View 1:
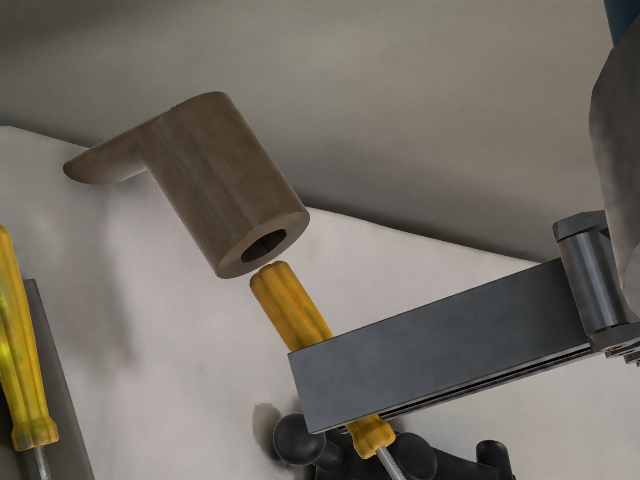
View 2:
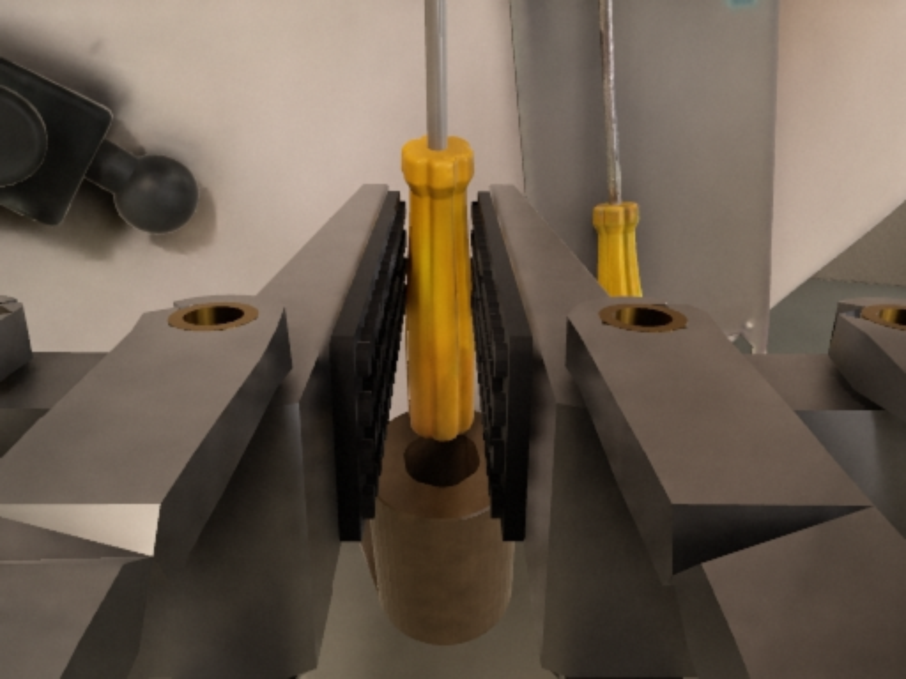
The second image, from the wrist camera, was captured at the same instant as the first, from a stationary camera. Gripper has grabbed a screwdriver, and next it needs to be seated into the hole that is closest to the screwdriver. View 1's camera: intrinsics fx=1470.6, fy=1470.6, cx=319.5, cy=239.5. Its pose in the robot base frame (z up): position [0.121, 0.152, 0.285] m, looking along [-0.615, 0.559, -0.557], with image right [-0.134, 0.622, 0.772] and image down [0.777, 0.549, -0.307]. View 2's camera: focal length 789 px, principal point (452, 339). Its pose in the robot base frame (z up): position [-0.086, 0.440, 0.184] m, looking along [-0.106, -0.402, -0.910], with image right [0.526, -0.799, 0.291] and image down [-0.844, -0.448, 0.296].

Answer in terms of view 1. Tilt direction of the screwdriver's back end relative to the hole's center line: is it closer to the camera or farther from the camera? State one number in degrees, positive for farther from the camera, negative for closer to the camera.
-0.2
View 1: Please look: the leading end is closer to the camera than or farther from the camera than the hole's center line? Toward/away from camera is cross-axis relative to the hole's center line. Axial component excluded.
farther
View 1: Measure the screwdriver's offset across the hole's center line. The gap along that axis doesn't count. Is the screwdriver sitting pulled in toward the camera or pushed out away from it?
Pushed out away from the camera, 0.9 mm.
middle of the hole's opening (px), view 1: (263, 245)
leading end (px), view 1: (265, 270)
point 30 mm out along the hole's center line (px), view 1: (322, 334)
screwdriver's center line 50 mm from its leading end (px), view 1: (363, 423)
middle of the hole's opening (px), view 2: (441, 457)
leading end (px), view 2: (441, 424)
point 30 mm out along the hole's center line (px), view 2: (438, 339)
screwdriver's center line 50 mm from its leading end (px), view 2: (437, 194)
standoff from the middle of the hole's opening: 5.8 mm
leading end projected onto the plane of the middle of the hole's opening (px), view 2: (441, 444)
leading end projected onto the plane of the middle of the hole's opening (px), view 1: (254, 253)
